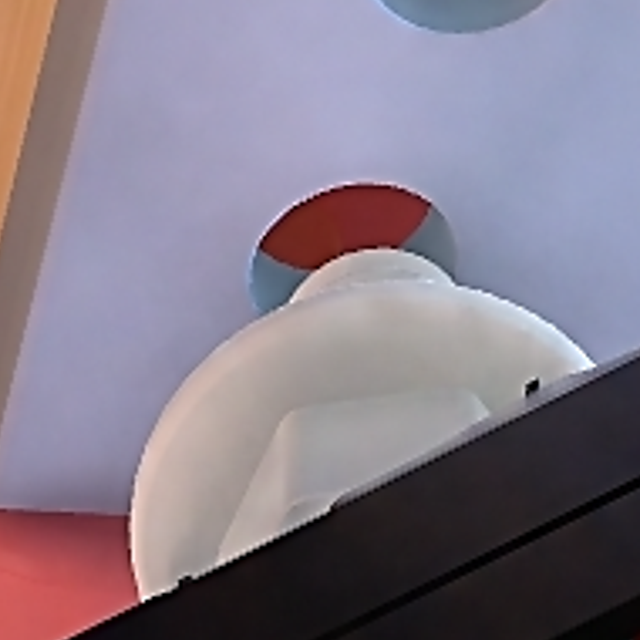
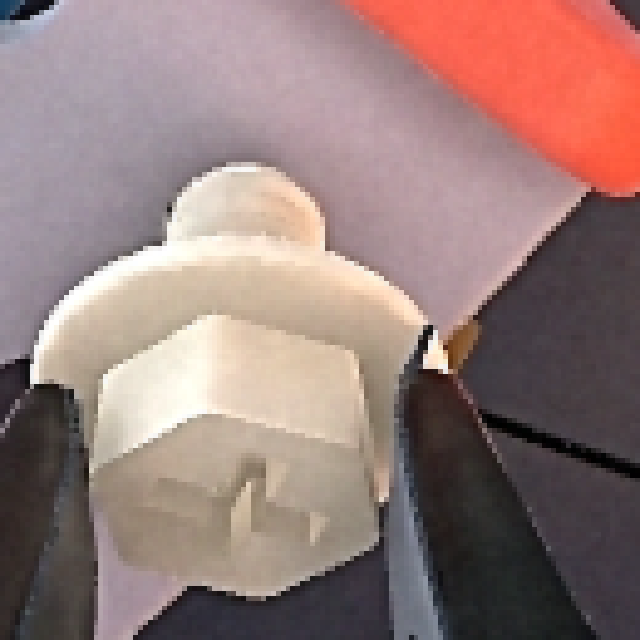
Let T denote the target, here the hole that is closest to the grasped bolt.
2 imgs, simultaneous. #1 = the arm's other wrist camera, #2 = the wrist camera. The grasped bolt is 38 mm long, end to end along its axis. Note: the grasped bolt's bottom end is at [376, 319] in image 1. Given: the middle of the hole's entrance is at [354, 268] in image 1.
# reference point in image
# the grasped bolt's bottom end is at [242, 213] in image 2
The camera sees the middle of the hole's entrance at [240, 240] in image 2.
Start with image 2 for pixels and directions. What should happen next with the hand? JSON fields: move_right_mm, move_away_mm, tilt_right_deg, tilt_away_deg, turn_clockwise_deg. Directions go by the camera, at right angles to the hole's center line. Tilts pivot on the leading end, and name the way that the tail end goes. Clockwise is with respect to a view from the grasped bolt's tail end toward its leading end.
{"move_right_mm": 0.0, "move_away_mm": 3.7, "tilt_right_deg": -1, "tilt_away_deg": -14, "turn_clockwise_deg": 0}
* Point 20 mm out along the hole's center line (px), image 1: [398, 457]
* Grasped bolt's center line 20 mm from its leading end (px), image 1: [389, 461]
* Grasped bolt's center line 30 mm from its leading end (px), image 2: [233, 437]
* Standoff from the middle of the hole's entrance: 2.0 mm
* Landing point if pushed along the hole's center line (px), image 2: [243, 205]
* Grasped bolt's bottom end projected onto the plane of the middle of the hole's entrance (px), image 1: [372, 302]
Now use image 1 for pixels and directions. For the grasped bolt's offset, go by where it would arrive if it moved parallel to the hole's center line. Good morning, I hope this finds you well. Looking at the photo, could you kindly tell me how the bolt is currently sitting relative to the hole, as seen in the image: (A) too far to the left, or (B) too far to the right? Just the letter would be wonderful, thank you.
B
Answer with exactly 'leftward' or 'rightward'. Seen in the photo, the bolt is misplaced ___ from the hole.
rightward
